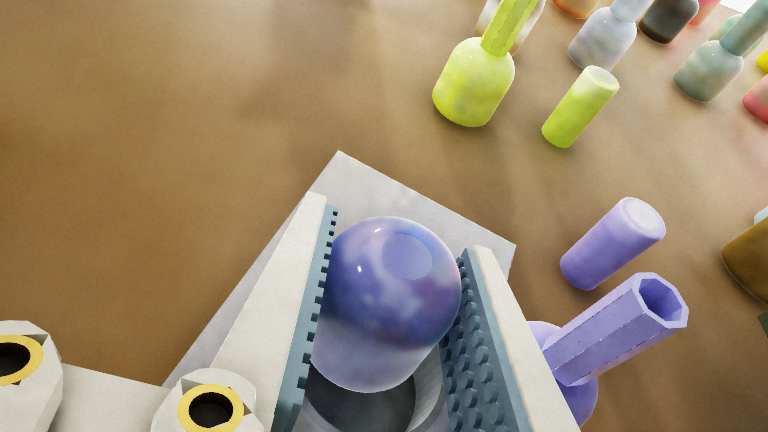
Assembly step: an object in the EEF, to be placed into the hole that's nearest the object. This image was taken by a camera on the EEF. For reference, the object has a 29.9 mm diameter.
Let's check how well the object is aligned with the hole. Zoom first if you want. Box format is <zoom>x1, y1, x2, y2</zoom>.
<zoom>140, 92, 480, 432</zoom>
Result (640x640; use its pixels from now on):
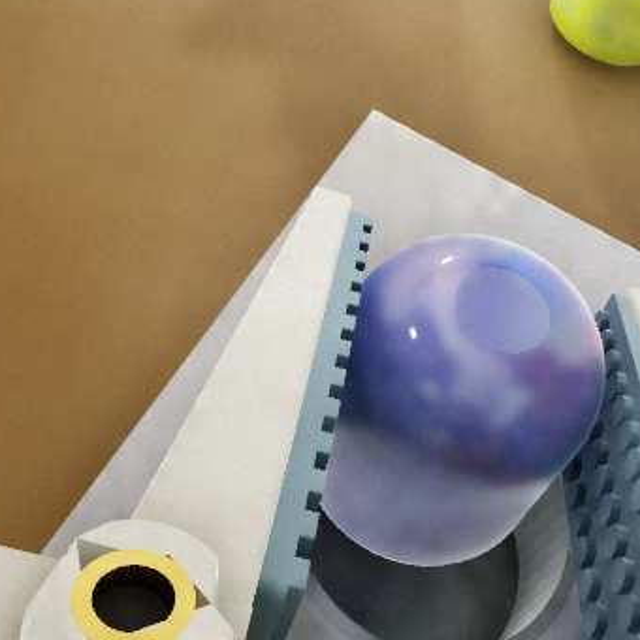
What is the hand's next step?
Shift the object 3.3 mm right and 5.4 mm down in the image. Then slide it straight in.
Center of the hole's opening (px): (436, 501)
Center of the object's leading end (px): (417, 451)
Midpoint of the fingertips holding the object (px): (464, 321)
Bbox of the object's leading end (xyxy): [298, 349, 526, 570]
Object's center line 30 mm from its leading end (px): (495, 322)
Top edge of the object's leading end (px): (419, 350)
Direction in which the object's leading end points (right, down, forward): [-0.30, 0.61, 0.74]
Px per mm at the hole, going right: 7.8
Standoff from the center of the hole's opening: 2.1 mm
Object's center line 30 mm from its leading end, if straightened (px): (499, 325)
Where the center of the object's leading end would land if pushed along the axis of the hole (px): (412, 457)
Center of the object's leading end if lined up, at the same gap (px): (441, 495)
